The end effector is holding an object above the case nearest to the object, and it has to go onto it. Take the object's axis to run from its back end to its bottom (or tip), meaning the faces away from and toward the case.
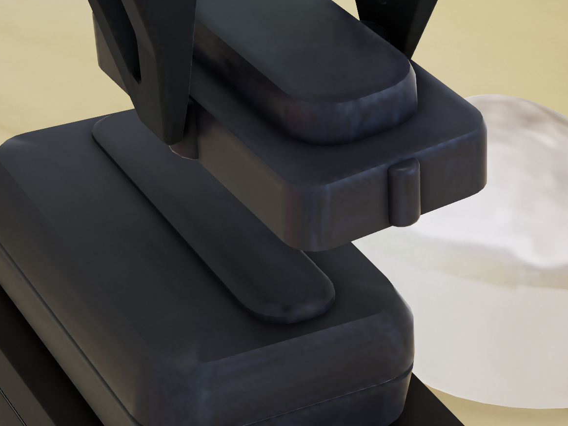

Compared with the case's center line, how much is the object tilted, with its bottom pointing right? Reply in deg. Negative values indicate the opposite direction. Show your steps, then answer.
Bottom at (281, 116)
20 mm back along its center line: (276, 38)
If it were straight, that would be at (286, 37)
The difference has a component of 9.8 px left
At about 4.54 px/mm, that's 9.8 / 4.54 = 2.2 mm
Its back end leans asin(2.2 / 20) = 6° that way, so its bottom points right
Final answer: 6

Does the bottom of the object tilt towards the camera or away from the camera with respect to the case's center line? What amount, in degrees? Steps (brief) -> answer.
If it were straight, the object would be seen about 60° from end-on
It's seen about 59° from end-on
Its back end leans 60 - 59 = 1° towards the camera, so its bottom points away from the camera
Final answer: 1° away

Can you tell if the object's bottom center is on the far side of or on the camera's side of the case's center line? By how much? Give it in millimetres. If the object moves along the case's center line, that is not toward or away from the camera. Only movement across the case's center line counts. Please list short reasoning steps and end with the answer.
Bottom at (281, 116), case at (206, 200)
Gap along the axis ≈ 34.0 mm
Pushed straight on, it lands at (273, 241)
Its miss has a component of 37.5 px towards the camera
Scale that way ≈ 2.3 px/mm
Offset = 37.5 / 2.3 = 16.3 mm
Final answer: 16.3 mm to the camera's side

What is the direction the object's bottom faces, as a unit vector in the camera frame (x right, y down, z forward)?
[0.05, 0.83, 0.55]
